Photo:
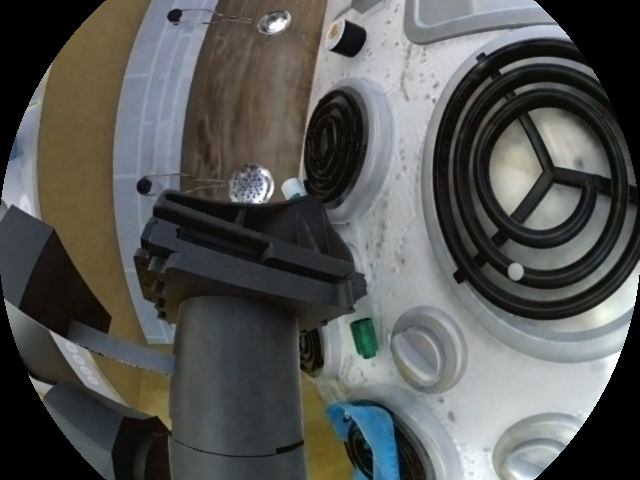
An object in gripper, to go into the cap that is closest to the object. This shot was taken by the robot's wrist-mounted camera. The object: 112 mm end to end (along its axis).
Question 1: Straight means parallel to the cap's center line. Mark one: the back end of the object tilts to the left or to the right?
left
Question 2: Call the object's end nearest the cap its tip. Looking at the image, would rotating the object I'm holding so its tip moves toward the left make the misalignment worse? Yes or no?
No
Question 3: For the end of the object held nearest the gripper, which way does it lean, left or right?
left
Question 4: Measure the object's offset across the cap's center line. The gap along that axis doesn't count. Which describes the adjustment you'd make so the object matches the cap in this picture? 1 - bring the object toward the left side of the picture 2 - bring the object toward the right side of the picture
2
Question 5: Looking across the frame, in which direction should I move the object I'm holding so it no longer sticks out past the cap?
To the right.
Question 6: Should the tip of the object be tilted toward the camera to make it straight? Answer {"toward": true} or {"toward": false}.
{"toward": false}
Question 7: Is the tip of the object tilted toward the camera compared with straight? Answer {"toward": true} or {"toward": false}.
{"toward": true}
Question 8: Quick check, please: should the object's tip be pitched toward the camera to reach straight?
No
